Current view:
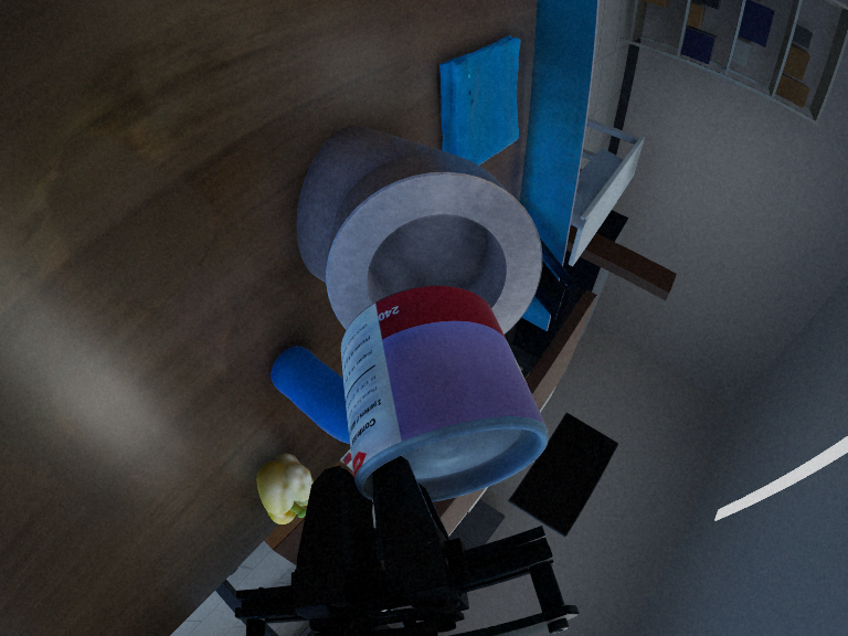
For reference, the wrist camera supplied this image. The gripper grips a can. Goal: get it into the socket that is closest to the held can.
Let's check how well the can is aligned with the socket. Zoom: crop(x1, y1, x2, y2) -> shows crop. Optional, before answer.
crop(220, 196, 660, 636)
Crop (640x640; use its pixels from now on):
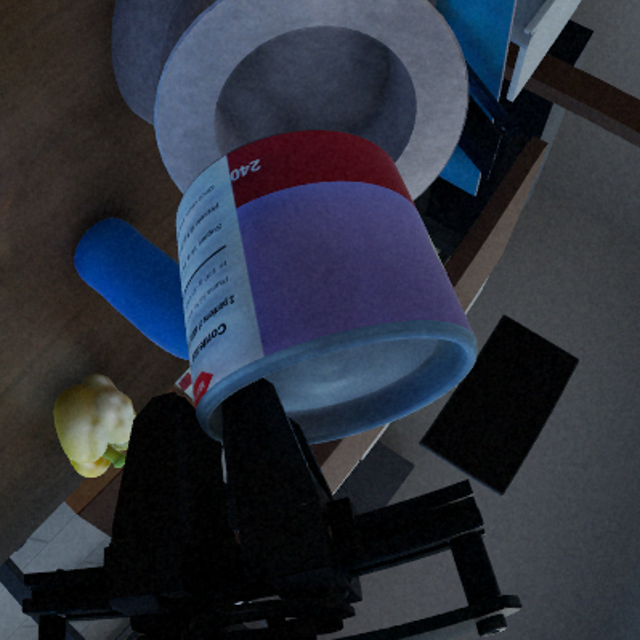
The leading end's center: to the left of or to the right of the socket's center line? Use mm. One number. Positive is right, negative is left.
-14.5
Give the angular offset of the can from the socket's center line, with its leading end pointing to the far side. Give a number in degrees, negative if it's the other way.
-14
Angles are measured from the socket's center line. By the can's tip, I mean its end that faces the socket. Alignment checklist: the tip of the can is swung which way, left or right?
left
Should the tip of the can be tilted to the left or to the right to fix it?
The tip should be tilted to the right.
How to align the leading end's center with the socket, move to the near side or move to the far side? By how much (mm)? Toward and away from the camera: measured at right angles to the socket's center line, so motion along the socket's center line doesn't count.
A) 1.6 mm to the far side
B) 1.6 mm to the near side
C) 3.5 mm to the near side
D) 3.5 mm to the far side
C
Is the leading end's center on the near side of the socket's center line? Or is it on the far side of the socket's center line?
Far side
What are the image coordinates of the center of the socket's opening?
(317, 122)
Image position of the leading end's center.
(290, 211)
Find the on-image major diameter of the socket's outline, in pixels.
205
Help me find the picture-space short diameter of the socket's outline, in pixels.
174
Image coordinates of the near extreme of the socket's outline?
(295, 29)
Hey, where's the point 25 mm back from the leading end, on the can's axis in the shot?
(311, 288)
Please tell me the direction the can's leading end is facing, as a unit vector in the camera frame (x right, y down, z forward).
[-0.22, -0.74, 0.64]
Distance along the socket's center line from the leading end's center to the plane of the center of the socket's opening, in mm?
35.0 mm
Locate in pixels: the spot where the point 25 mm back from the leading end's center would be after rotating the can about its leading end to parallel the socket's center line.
(303, 276)
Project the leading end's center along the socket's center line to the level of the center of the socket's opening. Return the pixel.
(276, 142)
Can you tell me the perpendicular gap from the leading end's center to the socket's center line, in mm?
14.9
